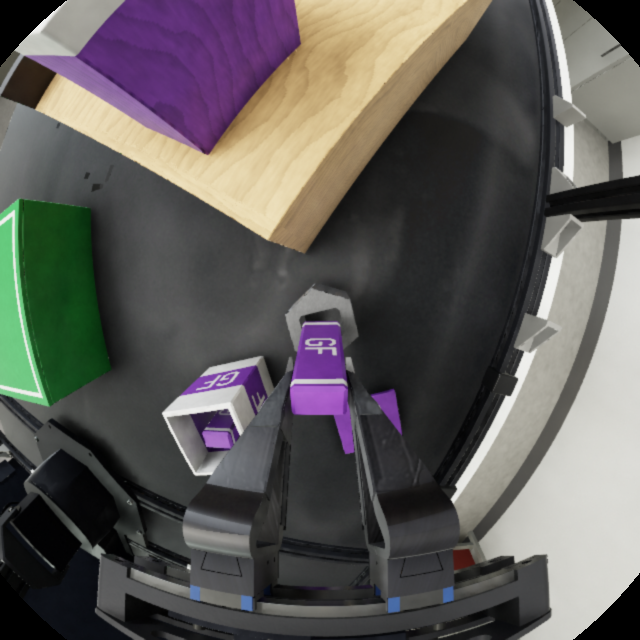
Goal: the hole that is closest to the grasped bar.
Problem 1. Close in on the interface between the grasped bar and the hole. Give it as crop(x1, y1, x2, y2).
crop(260, 270, 420, 430)
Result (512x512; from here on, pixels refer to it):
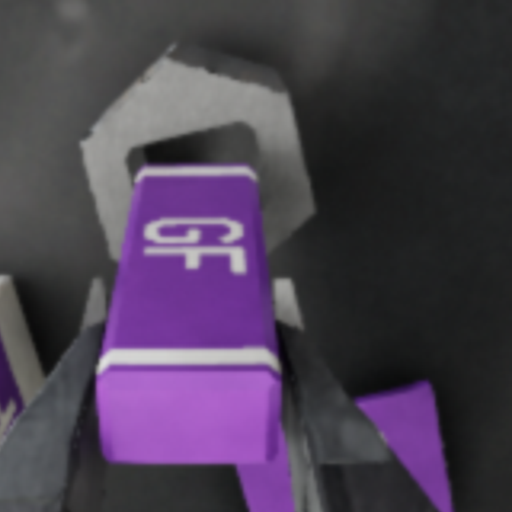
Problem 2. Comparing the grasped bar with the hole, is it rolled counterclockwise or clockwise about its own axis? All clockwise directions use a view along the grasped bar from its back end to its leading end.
clockwise
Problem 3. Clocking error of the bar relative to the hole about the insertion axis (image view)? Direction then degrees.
CW 13 deg
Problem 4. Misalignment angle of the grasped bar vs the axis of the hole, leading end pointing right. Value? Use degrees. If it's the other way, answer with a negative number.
-1
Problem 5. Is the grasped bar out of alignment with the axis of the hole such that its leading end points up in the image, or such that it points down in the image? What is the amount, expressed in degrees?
up, 9°
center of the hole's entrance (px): (198, 179)
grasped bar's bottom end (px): (197, 196)
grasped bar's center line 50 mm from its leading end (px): (191, 357)
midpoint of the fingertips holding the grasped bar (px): (192, 360)
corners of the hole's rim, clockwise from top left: (122, 149), (251, 117), (273, 208), (146, 238)
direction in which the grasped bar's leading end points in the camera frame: [0.02, -0.36, 0.93]
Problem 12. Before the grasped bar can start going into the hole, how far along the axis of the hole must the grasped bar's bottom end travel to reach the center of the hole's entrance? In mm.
Unclear from nearly end-on: probably 6 to 23 mm. A side view would settle it.
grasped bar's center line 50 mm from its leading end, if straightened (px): (186, 298)
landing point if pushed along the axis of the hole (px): (198, 180)
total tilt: 9°
